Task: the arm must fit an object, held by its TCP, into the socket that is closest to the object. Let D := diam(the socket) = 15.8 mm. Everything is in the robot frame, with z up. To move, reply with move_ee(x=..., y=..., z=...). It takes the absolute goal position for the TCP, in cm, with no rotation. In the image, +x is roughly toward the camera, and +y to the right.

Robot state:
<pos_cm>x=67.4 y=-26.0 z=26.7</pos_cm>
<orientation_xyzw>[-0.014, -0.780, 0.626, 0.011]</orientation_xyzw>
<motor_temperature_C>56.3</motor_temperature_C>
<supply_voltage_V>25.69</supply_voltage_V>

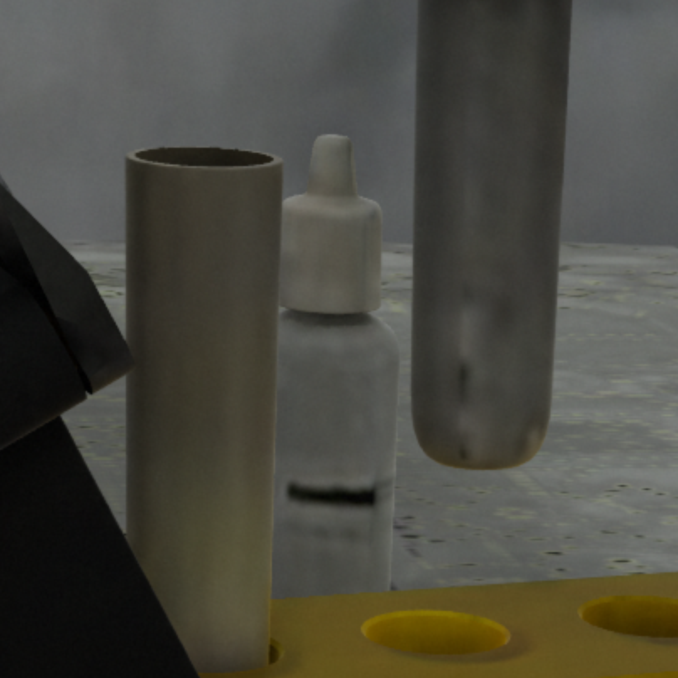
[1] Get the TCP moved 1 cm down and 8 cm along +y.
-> move_ee(x=67.4, y=-18.0, z=25.7)
